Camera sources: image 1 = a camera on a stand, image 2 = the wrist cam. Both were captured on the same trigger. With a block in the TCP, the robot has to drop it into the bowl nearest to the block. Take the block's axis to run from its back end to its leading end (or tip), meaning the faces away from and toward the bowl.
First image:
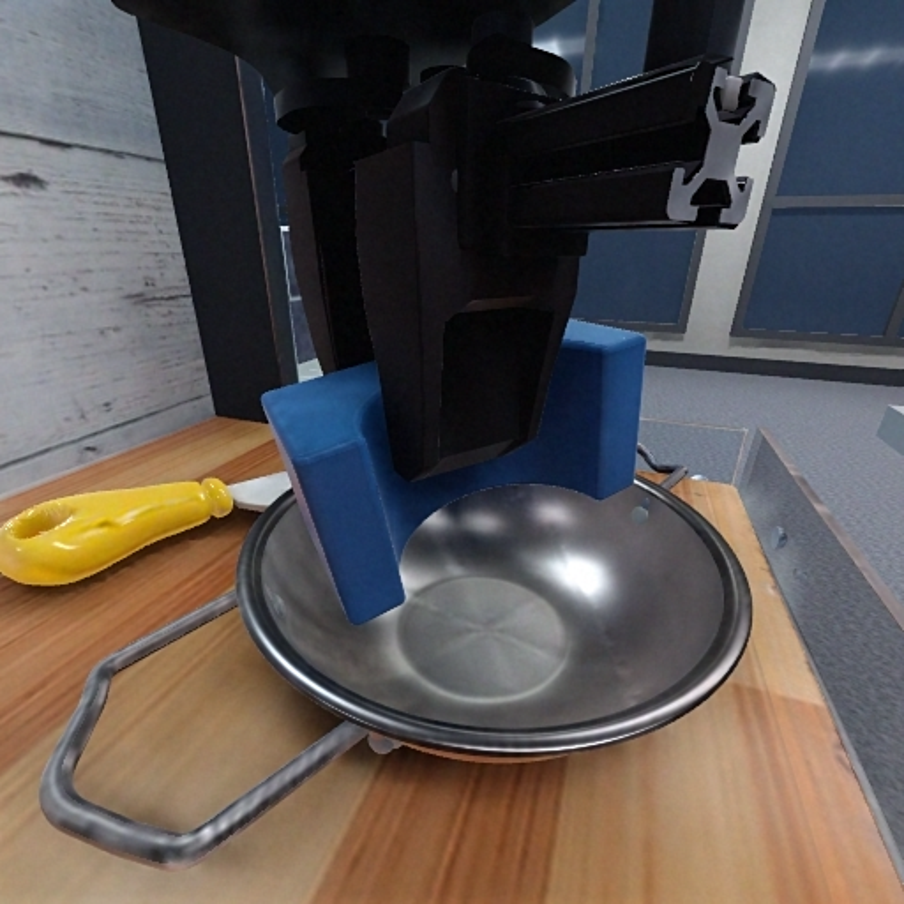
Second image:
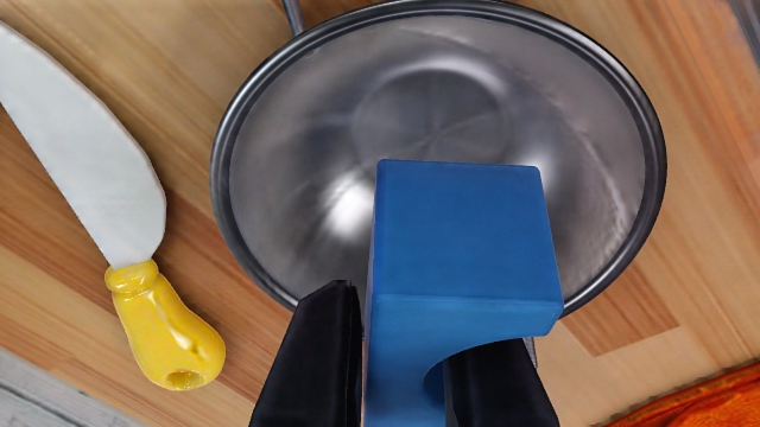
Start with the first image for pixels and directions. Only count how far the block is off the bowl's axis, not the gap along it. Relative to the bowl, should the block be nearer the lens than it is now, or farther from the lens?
Farther
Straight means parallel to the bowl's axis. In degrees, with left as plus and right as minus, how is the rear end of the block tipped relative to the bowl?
+8°
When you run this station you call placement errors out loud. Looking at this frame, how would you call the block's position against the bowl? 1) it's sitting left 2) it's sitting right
1
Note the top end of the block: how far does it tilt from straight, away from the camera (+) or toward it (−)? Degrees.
-7°
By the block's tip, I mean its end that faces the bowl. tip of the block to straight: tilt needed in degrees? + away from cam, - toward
-7°
